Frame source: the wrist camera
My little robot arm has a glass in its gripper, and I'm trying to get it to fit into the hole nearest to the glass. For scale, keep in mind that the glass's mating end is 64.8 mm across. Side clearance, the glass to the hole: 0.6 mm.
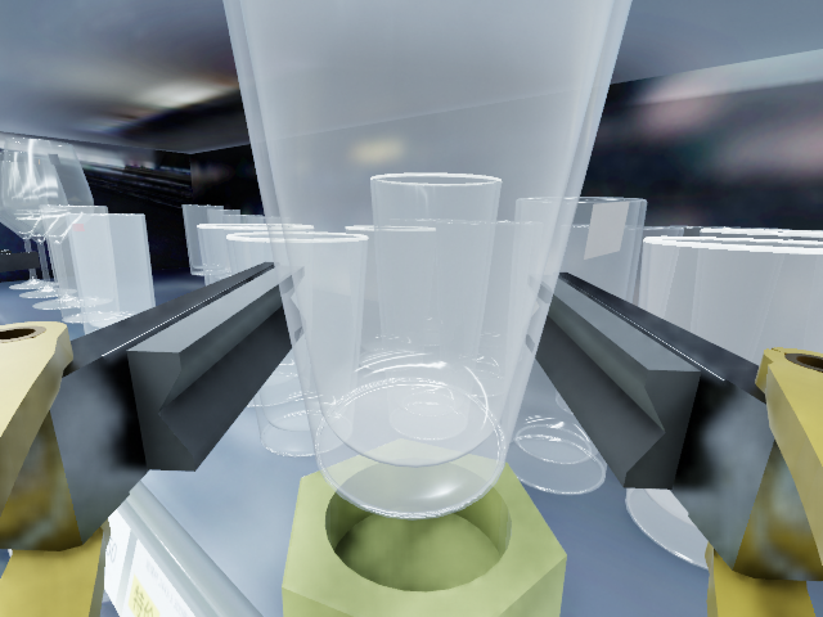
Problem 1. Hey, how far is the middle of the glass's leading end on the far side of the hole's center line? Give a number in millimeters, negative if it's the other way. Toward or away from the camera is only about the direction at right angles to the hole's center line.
-6.1
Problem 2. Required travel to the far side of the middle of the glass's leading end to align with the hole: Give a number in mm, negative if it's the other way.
6.1
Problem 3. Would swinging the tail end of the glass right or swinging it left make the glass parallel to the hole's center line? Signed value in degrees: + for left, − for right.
1
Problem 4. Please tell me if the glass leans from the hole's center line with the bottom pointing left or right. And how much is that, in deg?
left, 1°
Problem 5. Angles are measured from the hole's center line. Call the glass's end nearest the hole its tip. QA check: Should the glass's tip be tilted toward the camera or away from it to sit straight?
The tip should be tilted 14° toward the camera.
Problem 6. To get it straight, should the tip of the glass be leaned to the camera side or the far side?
Lean it 14° to the camera side.
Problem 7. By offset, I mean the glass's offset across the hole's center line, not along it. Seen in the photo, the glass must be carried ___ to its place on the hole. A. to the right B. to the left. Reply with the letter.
A
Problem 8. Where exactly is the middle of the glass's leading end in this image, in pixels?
(410, 438)
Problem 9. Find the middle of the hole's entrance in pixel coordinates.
(418, 510)
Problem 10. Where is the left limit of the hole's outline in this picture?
(326, 507)
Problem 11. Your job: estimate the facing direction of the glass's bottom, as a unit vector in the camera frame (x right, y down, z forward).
[-0.03, 0.89, 0.45]
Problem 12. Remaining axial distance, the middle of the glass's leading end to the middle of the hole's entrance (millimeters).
32.4 mm
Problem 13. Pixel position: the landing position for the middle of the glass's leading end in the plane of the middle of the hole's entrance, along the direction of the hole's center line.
(408, 522)
